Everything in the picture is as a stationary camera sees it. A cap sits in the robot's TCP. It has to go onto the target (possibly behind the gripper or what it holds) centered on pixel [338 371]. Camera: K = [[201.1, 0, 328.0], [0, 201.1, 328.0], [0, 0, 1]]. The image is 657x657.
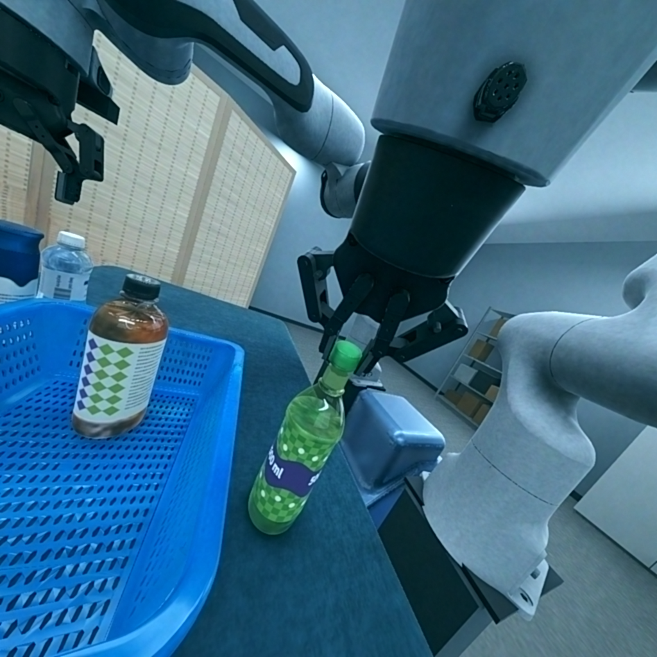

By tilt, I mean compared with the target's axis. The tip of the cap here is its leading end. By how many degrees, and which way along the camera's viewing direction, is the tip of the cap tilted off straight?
15° away from the camera
